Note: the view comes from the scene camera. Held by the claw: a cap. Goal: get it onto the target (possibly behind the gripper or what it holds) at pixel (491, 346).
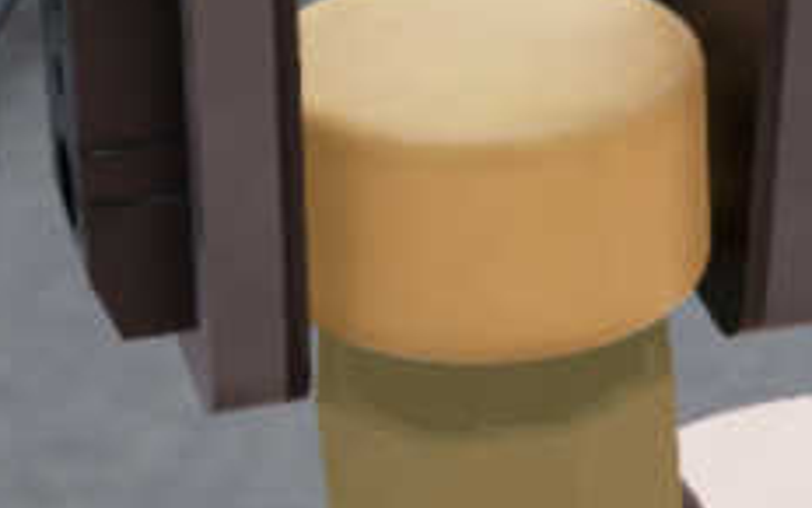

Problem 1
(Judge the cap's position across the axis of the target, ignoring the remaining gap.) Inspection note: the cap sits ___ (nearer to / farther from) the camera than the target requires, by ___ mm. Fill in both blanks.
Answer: Farther from, 7.8 mm

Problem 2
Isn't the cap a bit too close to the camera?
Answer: No

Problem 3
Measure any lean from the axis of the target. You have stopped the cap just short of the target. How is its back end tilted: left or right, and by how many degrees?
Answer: Right, 4°

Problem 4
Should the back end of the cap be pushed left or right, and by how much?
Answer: Left, 4°

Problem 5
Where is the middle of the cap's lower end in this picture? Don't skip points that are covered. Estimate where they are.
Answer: (486, 261)

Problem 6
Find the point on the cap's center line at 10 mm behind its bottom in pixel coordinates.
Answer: (482, 131)

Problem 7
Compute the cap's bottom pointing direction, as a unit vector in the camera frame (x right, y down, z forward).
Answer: [0.03, 0.90, 0.43]

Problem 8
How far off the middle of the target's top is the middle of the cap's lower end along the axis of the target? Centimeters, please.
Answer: 0.23 cm

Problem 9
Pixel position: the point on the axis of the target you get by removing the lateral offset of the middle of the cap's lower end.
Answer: (488, 317)

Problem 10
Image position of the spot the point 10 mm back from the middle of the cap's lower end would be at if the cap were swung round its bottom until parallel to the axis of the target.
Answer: (473, 133)
